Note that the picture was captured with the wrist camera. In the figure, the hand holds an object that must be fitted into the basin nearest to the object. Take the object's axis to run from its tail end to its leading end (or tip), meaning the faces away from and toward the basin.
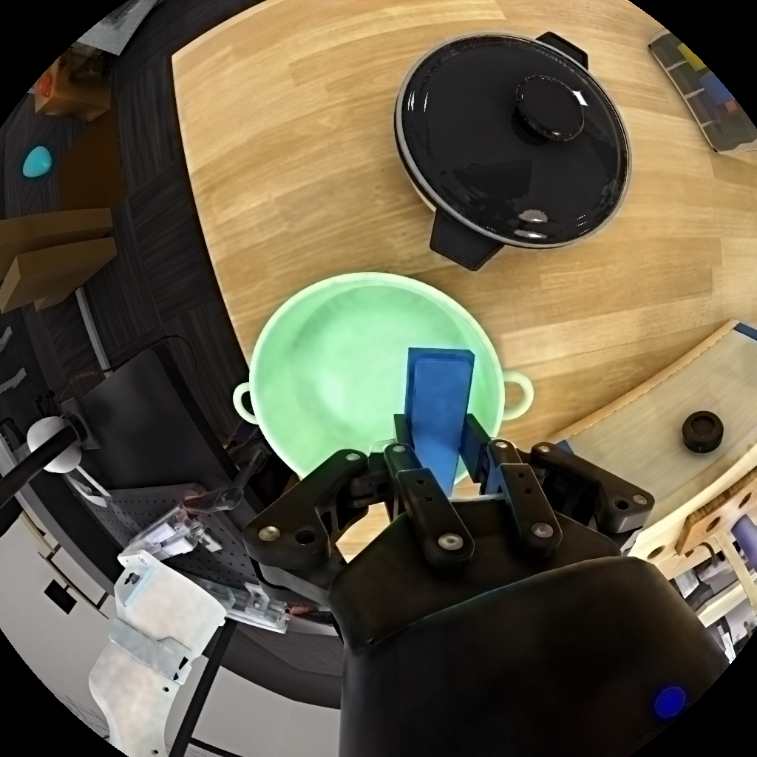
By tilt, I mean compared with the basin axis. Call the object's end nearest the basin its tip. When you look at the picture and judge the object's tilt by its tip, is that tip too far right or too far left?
The tip is too far left.
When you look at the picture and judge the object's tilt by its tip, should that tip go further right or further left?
The tip should go further right.
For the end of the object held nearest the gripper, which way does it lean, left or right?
right
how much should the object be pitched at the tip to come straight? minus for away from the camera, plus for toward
+3.7°
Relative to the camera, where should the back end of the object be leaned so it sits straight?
Away from the camera
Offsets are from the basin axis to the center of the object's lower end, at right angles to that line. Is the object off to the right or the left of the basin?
It's off to the right.
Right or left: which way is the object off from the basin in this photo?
It's off to the right.
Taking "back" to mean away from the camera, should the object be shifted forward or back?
forward
